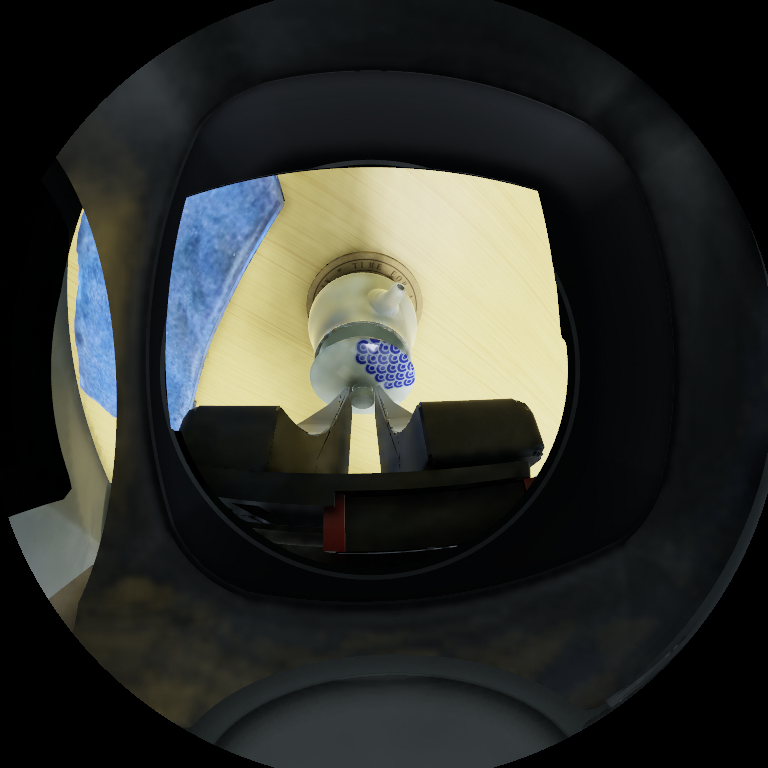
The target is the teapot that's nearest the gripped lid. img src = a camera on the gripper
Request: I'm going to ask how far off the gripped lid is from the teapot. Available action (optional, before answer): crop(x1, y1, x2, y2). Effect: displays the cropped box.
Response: crop(300, 280, 480, 460)
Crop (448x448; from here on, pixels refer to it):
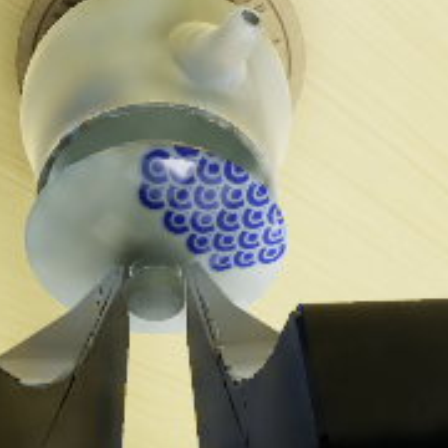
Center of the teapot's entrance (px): [156, 211]
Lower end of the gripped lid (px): [155, 220]
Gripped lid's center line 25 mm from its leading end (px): [155, 295]
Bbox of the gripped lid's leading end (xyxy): [54, 137, 257, 288]
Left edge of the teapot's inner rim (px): [43, 212]
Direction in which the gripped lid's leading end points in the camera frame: [-0.05, -0.72, 0.69]
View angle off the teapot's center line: 37 degrees
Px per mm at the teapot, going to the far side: 3.1
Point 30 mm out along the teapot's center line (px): [157, 292]
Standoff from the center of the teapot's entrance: 4 mm
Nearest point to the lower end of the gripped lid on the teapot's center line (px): [156, 220]
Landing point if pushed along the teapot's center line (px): [155, 211]

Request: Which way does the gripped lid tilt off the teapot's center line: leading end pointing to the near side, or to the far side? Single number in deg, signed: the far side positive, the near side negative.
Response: -5

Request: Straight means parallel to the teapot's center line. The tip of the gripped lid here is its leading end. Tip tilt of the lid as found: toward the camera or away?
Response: As found, the tip is tilted 5° toward the camera.
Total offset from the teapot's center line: 0 mm
